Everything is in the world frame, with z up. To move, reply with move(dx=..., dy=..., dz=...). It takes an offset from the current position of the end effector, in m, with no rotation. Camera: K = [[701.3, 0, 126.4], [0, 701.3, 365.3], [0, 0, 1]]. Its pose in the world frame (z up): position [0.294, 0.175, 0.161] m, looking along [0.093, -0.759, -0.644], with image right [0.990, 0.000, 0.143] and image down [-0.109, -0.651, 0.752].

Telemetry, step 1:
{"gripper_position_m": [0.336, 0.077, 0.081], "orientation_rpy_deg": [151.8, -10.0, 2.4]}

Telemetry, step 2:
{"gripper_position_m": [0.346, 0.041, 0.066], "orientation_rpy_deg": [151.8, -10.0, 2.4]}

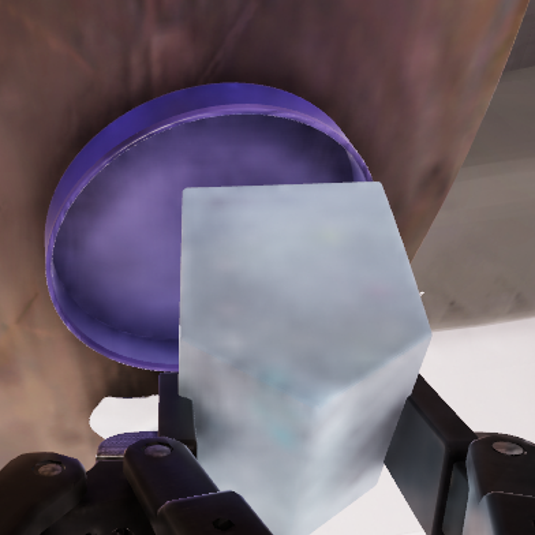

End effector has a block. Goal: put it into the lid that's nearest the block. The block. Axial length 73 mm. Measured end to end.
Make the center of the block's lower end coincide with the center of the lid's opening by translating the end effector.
move(dx=-0.014, dy=-0.004, dz=-0.007)
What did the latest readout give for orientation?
[151.8, -10.0, 2.4]
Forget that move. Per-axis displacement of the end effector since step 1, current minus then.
[0.010, -0.036, -0.015]
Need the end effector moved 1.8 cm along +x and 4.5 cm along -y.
move(dx=0.018, dy=-0.045, dz=0.000)
